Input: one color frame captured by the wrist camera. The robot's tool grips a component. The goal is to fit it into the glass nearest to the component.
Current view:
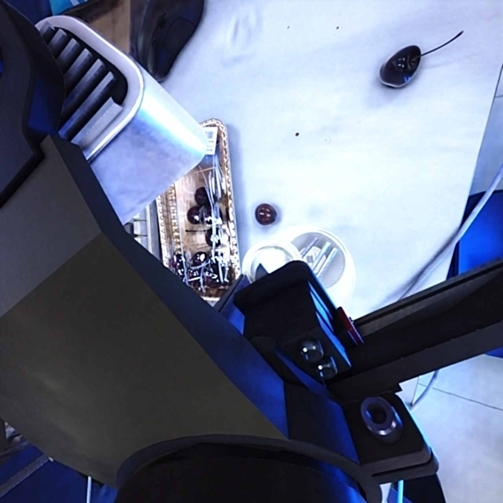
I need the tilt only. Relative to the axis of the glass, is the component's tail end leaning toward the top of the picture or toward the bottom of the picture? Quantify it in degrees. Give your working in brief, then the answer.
Leading end at (274, 265)
10 mm back along its center line: (272, 268)
If it were straight, that would be at (270, 267)
The difference has a component of 0.3 px toward the bottom of the picture
At about 1.4 px/mm, that's 0.3 / 1.4 = 0.2 mm
Its tail end leans asin(0.2 / 10) = 1° that way, so its leading end points toward the top of the picture
=> 1° down
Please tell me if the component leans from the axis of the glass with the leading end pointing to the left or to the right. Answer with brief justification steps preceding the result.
Leading end at (274, 265)
10 mm back along its center line: (272, 268)
If it were straight, that would be at (270, 267)
The difference has a component of 2.5 px to the right
At about 1.35 px/mm, that's 2.5 / 1.35 = 1.9 mm
Its tail end leans asin(1.9 / 10) = 11° that way, so its leading end points to the left
=> left
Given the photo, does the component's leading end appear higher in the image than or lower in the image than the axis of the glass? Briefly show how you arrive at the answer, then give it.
Leading end at (274, 265), glass at (299, 274)
Gap along the axis ≈ 16.3 mm
Pushed straight in, it lands at (280, 262)
Its miss has a component of 10.4 px toward the top of the picture
Scale that way ≈ 1.21 px/mm
Offset = 10.4 / 1.21 = 8.6 mm
=> higher
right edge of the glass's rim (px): (351, 279)
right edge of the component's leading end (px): (303, 266)
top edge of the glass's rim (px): (300, 227)
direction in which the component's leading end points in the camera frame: [0.24, -0.12, 0.96]
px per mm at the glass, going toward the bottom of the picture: 1.2
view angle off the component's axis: 13°
